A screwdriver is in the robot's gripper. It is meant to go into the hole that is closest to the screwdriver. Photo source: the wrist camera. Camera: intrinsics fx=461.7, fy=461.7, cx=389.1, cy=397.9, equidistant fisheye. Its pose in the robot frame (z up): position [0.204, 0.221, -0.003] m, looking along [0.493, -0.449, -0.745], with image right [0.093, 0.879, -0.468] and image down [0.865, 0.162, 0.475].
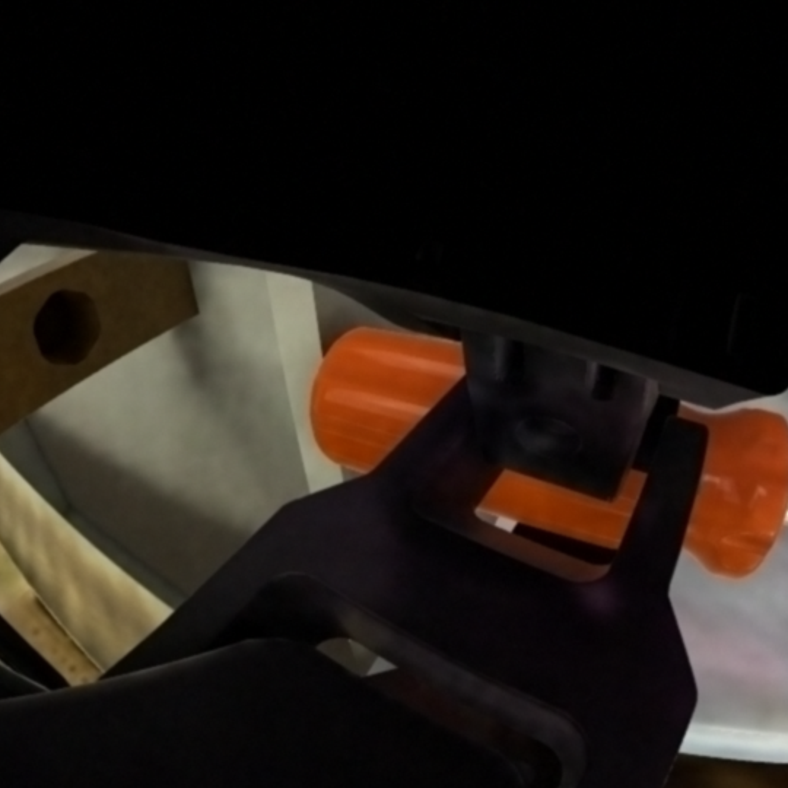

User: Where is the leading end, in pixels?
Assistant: (343, 392)
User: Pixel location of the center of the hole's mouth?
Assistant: (68, 327)
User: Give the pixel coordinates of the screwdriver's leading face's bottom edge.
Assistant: (328, 452)
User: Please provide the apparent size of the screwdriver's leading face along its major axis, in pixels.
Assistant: 124 px
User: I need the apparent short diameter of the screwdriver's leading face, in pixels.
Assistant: 67 px
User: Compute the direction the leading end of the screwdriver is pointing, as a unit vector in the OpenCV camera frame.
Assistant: [-0.87, -0.22, 0.45]
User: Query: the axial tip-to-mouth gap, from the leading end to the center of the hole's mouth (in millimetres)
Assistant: 144.0 mm
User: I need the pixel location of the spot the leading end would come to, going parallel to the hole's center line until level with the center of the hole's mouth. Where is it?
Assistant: (64, 327)
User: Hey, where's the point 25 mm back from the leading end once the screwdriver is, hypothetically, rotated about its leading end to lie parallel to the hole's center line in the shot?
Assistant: (453, 417)
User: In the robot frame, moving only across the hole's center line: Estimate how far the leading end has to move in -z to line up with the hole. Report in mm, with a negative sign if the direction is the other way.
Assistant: 1.4
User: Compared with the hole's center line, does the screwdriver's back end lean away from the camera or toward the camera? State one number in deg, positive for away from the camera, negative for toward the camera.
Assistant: -1
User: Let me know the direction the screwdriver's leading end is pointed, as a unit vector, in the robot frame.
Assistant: [-0.05, -1.00, -0.03]
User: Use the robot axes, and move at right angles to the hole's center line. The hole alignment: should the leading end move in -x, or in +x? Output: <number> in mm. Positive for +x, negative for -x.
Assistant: 0.9
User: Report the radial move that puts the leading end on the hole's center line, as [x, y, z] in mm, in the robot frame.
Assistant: [0.9, 0.0, -1.4]
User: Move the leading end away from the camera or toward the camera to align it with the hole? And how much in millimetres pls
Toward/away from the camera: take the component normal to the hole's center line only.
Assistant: Away, 1.6 mm
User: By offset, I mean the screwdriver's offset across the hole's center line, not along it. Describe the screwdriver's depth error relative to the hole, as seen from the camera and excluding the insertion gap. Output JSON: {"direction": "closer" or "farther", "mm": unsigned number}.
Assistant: {"direction": "closer", "mm": 1.6}
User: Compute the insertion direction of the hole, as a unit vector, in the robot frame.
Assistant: [-0.04, -1.00, 0.00]
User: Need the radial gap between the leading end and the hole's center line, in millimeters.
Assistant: 1.6 mm
